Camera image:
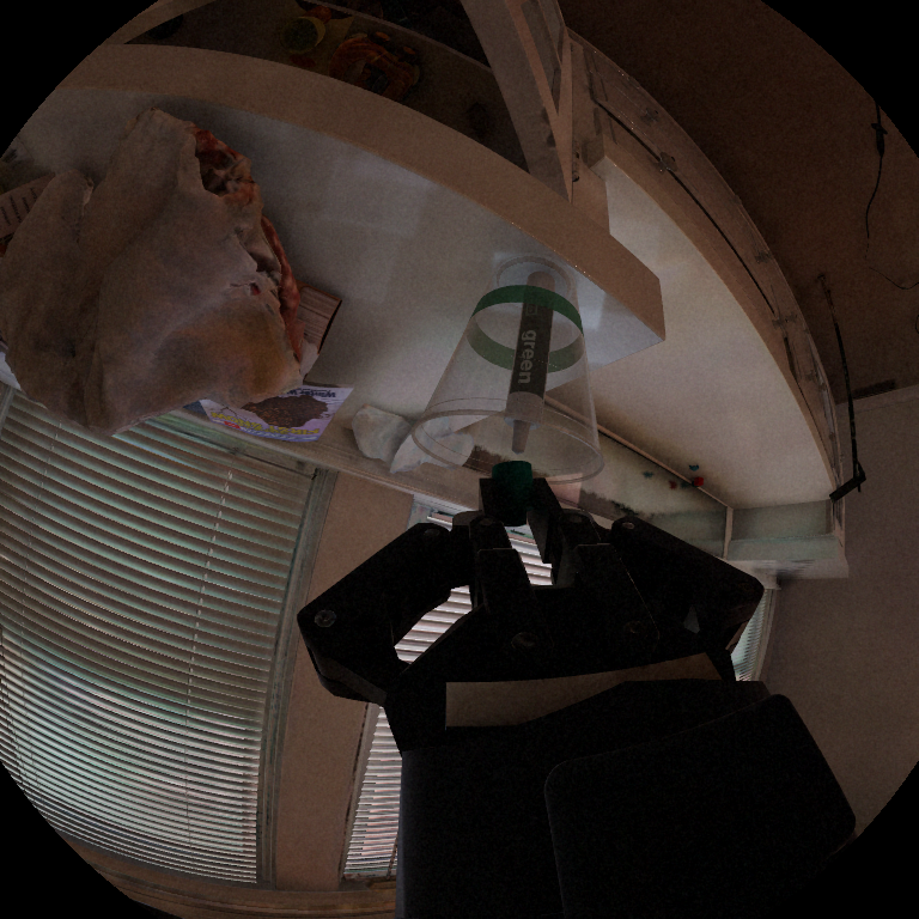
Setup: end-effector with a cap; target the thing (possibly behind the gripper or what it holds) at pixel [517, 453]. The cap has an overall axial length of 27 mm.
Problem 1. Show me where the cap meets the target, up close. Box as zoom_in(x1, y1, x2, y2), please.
zoom_in(450, 430, 570, 550)
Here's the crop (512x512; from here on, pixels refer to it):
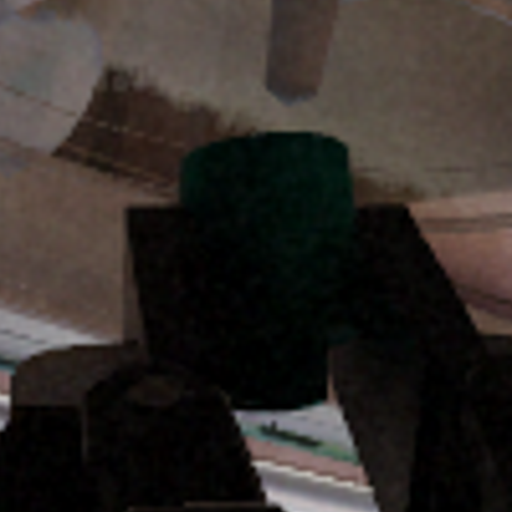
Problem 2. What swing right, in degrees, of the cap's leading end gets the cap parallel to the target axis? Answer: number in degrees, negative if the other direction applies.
13
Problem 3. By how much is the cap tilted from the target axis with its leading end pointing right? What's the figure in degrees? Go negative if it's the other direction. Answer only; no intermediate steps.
-13
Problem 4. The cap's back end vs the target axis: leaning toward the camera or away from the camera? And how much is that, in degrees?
toward, 1°
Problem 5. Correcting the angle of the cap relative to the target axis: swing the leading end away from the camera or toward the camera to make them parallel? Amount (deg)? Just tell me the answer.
toward, 1°
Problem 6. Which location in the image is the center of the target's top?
[288, 101]
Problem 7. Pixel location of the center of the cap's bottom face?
[262, 153]
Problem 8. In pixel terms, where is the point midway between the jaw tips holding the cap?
[260, 288]
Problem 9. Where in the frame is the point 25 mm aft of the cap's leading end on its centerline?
[274, 385]
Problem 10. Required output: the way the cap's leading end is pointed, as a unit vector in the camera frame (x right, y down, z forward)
[-0.02, -0.95, 0.31]
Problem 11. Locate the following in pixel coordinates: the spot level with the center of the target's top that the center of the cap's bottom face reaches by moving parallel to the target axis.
[271, 98]
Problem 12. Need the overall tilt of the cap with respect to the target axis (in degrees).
13°
